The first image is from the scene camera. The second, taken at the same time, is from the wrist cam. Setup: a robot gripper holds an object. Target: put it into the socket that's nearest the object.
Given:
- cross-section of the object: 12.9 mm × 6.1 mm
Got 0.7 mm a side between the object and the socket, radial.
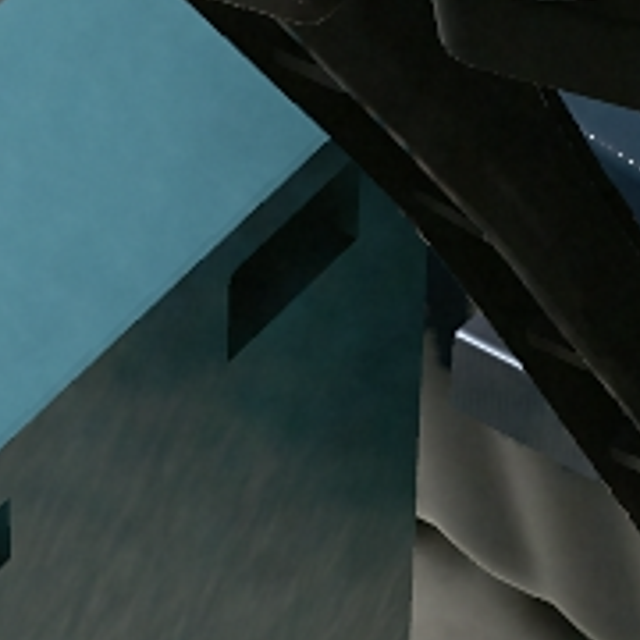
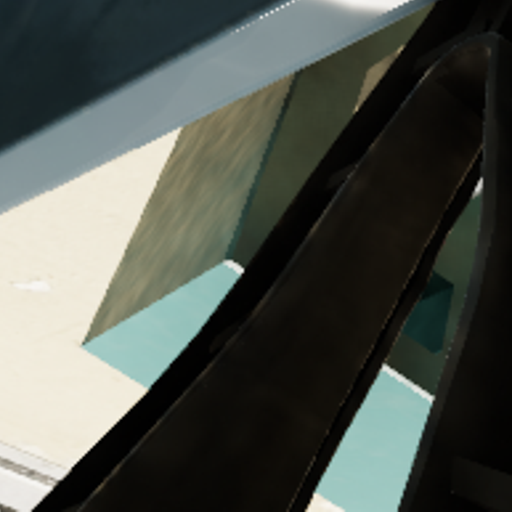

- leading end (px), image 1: (509,315)
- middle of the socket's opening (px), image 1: (294,256)
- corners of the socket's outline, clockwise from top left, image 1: (228,275), (360,150), (357,238), (227,363)
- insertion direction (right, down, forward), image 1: [-0.78, -0.41, 0.48]
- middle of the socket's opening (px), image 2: (389,280)
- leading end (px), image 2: (414,138)
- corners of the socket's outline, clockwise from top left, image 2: (340,203), (454,285), (440,358), (318,274)
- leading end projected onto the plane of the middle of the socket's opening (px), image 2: (336,185)
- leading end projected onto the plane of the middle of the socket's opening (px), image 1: (365,245)
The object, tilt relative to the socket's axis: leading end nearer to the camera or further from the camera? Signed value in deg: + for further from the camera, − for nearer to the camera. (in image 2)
-1
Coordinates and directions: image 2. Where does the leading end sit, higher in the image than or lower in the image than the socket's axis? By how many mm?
9.6 mm higher
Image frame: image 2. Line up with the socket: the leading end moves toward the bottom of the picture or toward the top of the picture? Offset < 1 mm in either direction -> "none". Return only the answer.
down
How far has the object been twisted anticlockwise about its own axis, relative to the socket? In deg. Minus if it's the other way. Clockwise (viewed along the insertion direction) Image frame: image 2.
-1
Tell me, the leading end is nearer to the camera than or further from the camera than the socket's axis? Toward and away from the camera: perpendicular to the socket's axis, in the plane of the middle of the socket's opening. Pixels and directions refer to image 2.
nearer
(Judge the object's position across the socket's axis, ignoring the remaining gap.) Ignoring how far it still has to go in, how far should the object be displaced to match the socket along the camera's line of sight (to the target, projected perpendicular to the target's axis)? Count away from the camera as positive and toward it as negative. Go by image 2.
+0.7 mm
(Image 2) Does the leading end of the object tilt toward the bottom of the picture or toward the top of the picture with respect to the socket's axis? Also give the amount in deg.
0°
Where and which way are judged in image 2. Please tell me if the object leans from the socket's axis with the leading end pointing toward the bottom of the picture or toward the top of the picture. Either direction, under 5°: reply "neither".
neither
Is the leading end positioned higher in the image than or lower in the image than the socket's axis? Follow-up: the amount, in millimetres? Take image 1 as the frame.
2.6 mm higher
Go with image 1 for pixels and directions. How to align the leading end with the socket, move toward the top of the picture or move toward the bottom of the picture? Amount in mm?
2.6 mm down
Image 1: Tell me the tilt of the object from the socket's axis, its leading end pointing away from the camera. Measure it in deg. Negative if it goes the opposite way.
0
